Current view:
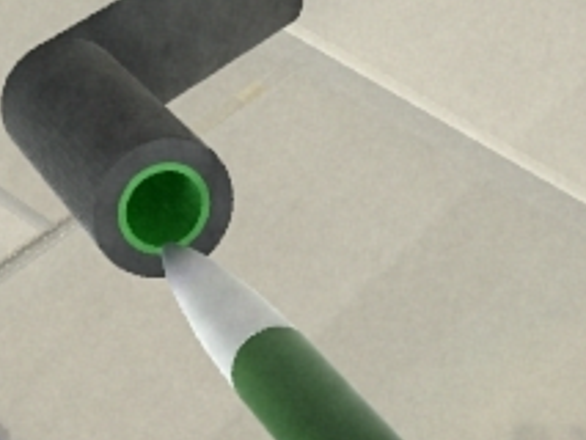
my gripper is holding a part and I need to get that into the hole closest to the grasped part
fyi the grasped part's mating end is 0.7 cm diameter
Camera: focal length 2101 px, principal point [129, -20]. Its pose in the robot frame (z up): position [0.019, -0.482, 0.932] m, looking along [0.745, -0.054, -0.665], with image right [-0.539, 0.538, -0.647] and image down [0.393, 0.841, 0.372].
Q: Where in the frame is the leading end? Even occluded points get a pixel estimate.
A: [166, 246]
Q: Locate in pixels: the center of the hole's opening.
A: [164, 208]
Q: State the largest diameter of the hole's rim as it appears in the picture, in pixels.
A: 81 px
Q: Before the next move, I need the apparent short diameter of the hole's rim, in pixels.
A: 71 px
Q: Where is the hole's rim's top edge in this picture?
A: [164, 170]
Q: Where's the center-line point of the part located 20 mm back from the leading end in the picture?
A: [229, 318]
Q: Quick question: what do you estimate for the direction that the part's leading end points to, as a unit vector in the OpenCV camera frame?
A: [-0.30, -0.24, 0.92]
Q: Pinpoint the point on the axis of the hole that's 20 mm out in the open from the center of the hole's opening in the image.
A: [227, 276]
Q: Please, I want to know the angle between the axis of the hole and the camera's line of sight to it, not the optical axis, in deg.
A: 28.2°
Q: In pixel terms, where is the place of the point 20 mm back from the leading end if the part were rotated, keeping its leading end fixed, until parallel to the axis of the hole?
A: [230, 319]
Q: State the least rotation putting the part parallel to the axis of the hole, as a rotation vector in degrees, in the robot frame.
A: [0, 0, 0]
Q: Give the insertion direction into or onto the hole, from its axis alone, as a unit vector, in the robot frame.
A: [0.75, -0.42, -0.50]
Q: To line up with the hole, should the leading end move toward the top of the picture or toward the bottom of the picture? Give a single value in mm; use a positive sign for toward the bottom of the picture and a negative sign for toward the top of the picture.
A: -3
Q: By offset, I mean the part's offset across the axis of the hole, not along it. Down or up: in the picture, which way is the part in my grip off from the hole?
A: down
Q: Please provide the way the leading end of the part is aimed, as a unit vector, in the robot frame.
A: [0.75, -0.42, -0.51]
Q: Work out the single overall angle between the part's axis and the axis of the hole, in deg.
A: 0.4°
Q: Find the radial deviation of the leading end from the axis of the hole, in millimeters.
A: 3 mm
